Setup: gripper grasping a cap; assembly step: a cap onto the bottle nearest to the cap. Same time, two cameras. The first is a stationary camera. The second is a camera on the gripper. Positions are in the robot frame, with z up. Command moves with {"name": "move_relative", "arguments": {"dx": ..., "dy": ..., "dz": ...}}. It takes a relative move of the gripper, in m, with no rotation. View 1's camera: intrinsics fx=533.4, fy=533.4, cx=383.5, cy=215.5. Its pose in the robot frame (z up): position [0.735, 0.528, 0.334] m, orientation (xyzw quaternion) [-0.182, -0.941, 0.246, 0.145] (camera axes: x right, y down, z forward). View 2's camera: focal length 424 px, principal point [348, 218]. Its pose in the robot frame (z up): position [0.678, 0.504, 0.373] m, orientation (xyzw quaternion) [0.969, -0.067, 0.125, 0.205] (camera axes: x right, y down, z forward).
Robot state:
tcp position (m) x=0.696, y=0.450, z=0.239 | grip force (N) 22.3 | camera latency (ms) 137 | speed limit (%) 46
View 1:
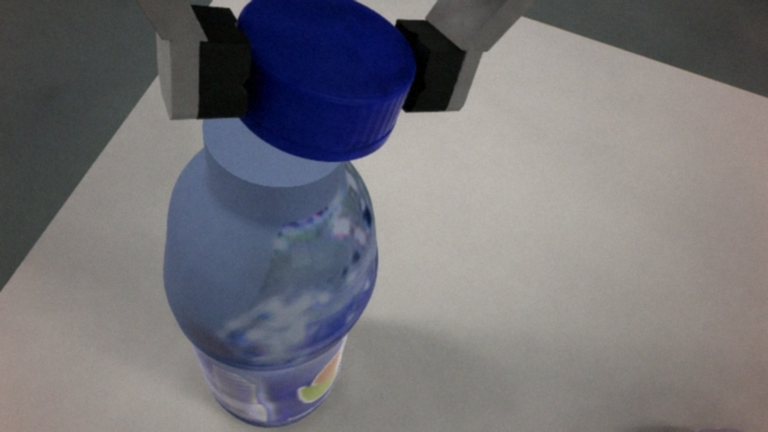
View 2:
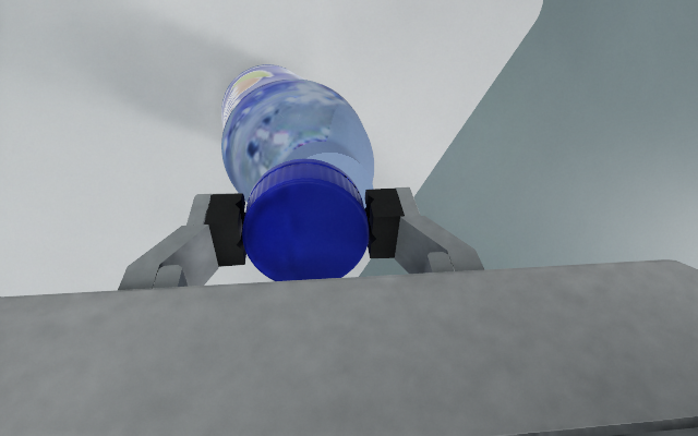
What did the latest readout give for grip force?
22.3 N
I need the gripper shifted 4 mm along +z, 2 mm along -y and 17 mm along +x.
{"name": "move_relative", "arguments": {"dx": 0.017, "dy": -0.002, "dz": 0.004}}
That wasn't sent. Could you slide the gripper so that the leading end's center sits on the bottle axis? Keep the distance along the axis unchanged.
{"name": "move_relative", "arguments": {"dx": 0.010, "dy": 0.002, "dz": 0.000}}
